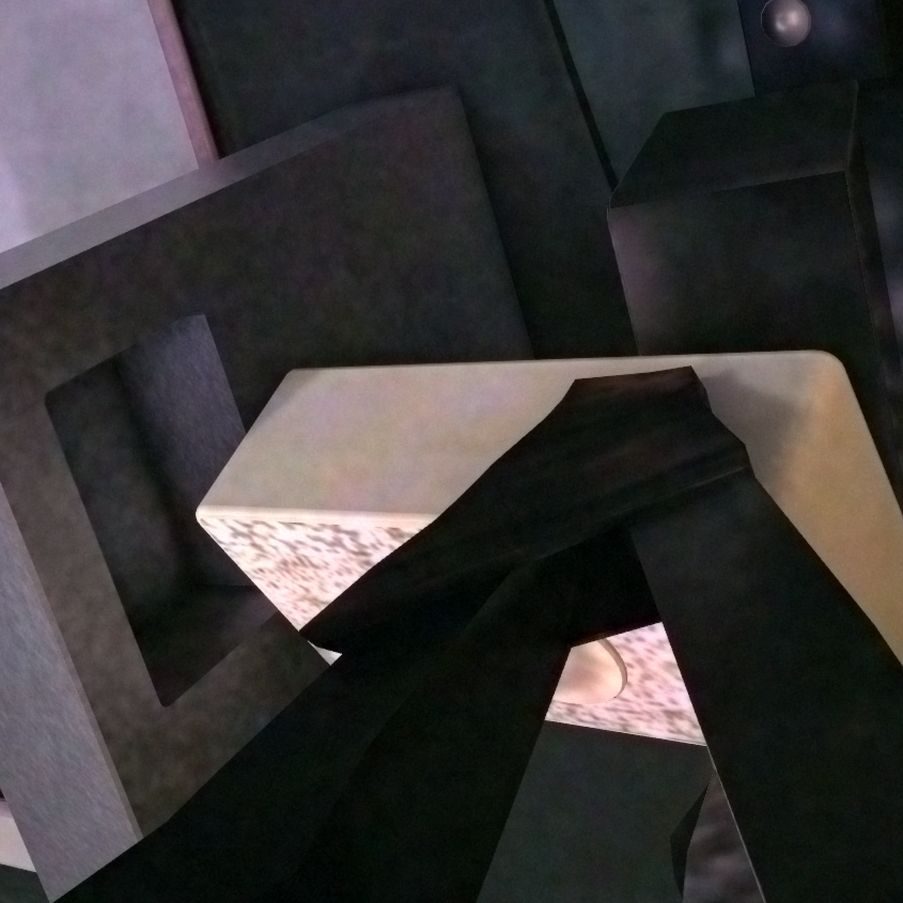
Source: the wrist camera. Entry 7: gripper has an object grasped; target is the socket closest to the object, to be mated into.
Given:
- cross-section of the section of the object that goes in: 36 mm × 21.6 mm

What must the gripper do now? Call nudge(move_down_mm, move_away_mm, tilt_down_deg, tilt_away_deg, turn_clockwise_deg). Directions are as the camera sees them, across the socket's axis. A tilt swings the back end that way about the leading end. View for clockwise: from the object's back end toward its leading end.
nudge(-3.4, -10.8, -2, 3, 23)
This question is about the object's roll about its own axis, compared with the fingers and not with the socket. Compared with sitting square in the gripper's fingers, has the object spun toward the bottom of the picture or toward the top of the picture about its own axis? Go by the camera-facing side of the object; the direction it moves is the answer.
down
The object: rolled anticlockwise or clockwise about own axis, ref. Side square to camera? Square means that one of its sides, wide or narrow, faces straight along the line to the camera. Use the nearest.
clockwise
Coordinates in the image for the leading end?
[317, 531]
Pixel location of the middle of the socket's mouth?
[183, 502]
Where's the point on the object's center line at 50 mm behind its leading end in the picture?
[679, 549]
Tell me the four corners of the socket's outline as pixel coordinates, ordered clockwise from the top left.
[41, 395], [201, 306], [300, 590], [163, 711]
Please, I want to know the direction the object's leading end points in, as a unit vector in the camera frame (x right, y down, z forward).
[-0.84, 0.07, 0.54]
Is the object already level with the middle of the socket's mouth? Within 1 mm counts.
no
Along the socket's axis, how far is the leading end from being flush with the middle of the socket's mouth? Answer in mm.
11.5 mm
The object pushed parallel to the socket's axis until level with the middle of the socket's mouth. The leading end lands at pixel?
[247, 530]
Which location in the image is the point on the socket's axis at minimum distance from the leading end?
[254, 501]
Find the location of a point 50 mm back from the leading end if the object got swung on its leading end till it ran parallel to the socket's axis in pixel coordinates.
[690, 534]
